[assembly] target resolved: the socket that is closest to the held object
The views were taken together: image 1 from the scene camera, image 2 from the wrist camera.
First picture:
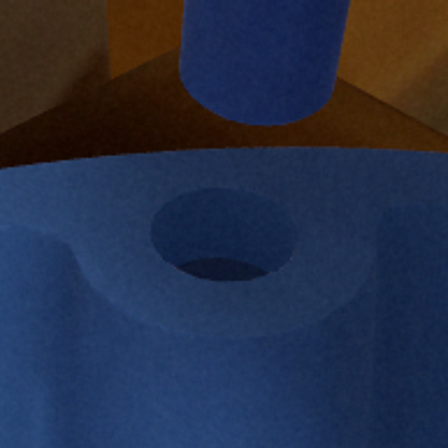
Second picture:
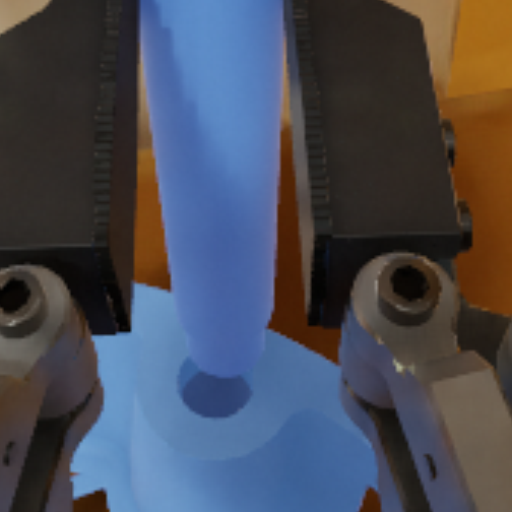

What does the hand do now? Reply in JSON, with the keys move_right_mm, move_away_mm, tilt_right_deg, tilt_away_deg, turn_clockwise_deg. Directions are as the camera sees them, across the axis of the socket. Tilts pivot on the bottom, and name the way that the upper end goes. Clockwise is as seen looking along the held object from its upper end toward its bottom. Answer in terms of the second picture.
{"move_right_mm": -2.8, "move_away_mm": 0.6, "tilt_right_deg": 0, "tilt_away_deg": 4, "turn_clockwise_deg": 0}
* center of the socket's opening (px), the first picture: (224, 232)
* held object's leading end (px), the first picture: (256, 82)
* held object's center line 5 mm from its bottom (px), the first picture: (260, 45)
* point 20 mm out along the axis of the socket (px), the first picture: (233, 97)
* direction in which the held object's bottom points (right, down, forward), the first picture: [-0.10, 0.63, 0.77]
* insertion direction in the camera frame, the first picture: [-0.06, 0.68, 0.73]
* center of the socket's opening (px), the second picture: (215, 380)
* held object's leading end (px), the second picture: (225, 340)
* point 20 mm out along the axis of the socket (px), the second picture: (213, 341)
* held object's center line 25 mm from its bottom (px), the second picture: (223, 291)
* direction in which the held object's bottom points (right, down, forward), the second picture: [0.04, 0.64, 0.77]
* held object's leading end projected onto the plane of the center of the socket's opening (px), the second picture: (227, 382)
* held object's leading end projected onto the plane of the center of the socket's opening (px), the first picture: (244, 227)
